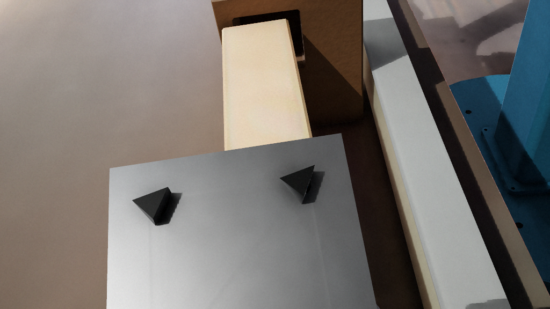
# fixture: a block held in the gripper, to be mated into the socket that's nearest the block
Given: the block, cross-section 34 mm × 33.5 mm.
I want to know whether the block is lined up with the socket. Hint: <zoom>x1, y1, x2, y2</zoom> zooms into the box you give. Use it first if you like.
<zoom>130, 0, 360, 230</zoom>
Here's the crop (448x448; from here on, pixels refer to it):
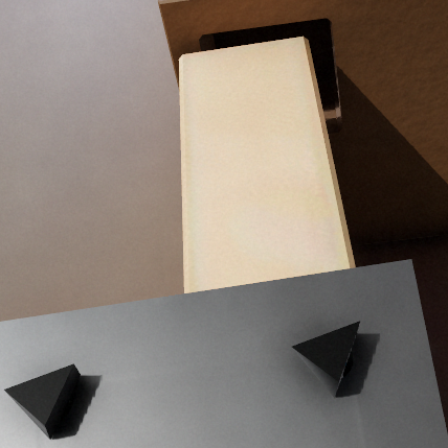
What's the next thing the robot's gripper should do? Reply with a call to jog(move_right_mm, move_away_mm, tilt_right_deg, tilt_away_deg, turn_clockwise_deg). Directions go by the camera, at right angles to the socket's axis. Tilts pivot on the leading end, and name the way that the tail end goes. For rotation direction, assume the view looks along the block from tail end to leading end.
jog(5.9, -2.3, -3, -2, -1)
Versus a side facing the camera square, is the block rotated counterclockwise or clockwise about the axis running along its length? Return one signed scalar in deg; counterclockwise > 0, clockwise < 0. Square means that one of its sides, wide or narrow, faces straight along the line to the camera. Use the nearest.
2
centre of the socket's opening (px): [273, 85]
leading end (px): [251, 99]
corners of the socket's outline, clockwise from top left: [197, 35], [331, 17], [343, 132], [221, 147]
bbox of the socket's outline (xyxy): [197, 17, 343, 147]
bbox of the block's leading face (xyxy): [177, 34, 319, 158]
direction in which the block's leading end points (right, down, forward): [-0.09, -0.72, 0.69]
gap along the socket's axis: 2.8 mm
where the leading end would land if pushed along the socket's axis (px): [251, 93]
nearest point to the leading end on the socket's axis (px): [273, 91]
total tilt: 4°
